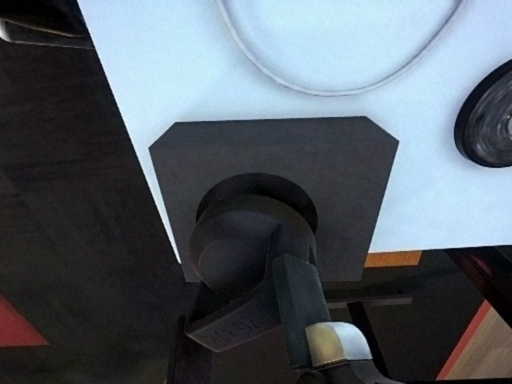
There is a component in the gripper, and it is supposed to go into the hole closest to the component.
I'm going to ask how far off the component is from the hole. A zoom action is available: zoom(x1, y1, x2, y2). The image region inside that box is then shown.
zoom(140, 90, 420, 370)
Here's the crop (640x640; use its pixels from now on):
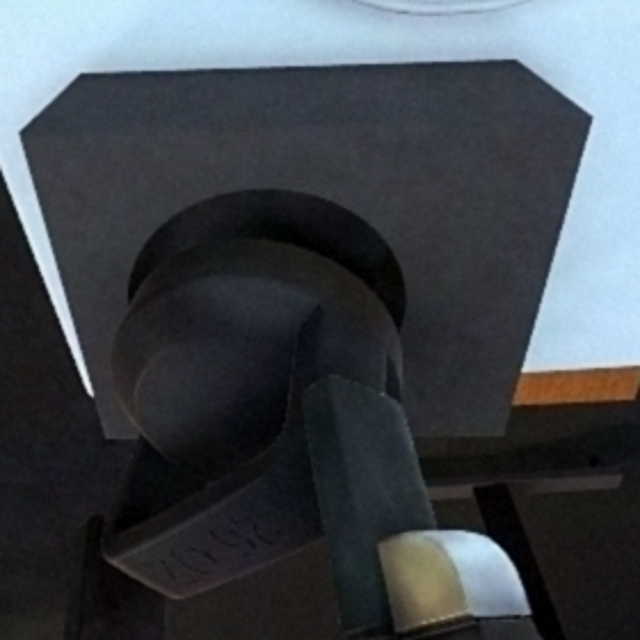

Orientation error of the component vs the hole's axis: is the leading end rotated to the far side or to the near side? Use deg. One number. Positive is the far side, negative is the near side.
-1

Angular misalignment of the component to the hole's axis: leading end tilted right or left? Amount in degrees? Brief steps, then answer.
Leading end at x=261, y=351
50 mm back along its center line: x=220, y=525
If it were straight, that would be at x=254, y=525
The difference has a component of 33.6 px left
At about 4.9 px/mm, that's 33.6 / 4.9 = 6.9 mm
Its rear end leans asin(6.9 / 50) = 8° that way, so its leading end points right
Answer: right, 8°

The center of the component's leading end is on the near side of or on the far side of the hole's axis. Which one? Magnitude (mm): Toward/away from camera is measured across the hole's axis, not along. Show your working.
Leading end at x=261, y=351, hole at x=266, y=311
Gap along the axis ≈ 10.2 mm
Pushed straight in, it lands at x=262, y=326
Its miss has a component of 15.7 px to the far side
Scale that way ≈ 2.64 px/mm
Offset = 15.7 / 2.64 = 5.9 mm
Answer: far side, 5.9 mm
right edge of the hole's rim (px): x=404, y=316
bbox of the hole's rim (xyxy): [128, 188, 404, 405]
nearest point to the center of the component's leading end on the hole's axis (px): x=265, y=335
